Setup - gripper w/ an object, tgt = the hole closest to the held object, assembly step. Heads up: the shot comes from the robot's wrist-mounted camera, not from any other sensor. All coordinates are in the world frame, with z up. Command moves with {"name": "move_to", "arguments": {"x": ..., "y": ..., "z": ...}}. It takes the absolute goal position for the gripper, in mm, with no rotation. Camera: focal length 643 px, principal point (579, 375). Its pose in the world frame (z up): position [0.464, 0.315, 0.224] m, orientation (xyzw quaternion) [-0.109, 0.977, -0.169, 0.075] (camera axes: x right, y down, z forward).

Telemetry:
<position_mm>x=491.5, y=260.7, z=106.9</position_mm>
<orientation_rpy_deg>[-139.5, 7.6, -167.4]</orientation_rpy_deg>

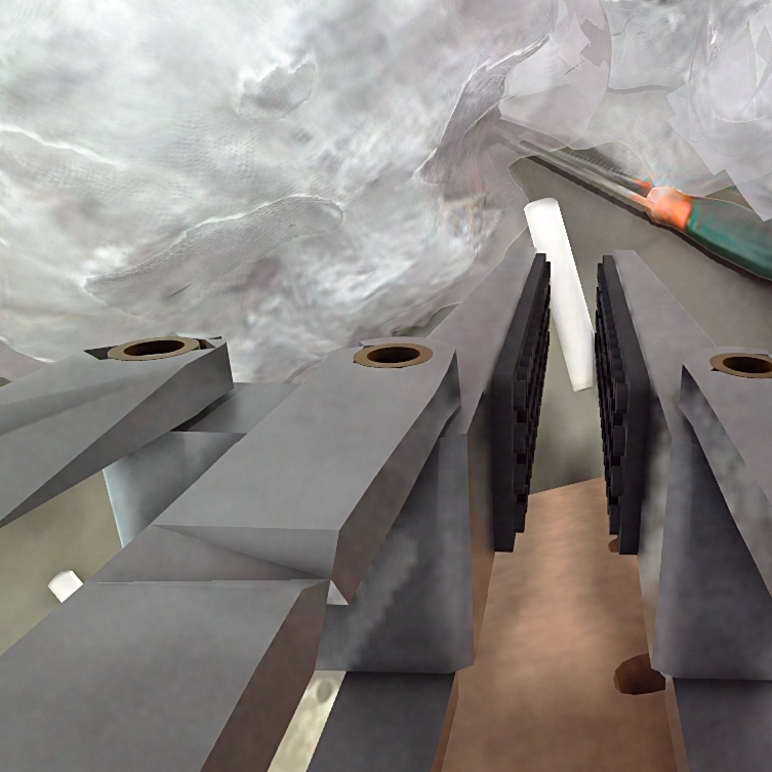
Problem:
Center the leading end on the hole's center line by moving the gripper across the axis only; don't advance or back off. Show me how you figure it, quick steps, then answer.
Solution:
Now at x=491.5, y=260.7, z=106.9
Move by x=0.7, y=-1.6, z=-3.4
x: 491.5 + 0.7 = 492.2
y: 260.7 - 1.6 = 259.1
z: 106.9 - 3.4 = 103.5
So: {"name": "move_to", "arguments": {"x": 492.2, "y": 259.1, "z": 103.5}}
